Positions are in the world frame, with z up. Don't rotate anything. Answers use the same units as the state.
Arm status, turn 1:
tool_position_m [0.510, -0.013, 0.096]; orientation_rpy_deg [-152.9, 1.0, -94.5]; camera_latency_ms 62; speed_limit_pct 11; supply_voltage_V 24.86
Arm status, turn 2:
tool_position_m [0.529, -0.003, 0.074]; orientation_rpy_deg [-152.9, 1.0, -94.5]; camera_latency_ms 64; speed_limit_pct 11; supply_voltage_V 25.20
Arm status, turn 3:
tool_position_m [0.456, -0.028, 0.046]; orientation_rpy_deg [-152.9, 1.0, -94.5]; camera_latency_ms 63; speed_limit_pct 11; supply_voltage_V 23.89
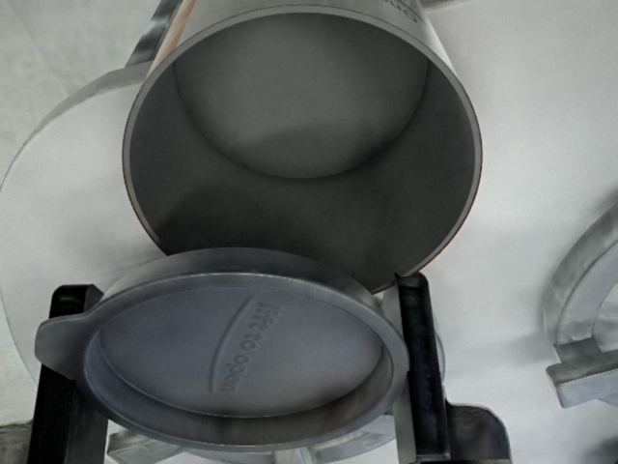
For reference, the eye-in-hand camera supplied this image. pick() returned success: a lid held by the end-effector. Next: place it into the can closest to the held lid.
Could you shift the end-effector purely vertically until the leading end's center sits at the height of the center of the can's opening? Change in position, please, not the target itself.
[0.000, 0.000, -0.010]
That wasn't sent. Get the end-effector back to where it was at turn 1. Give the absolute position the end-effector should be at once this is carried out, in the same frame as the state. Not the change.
[0.510, -0.013, 0.096]
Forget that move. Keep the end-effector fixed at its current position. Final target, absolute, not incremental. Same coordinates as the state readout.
[0.456, -0.028, 0.046]
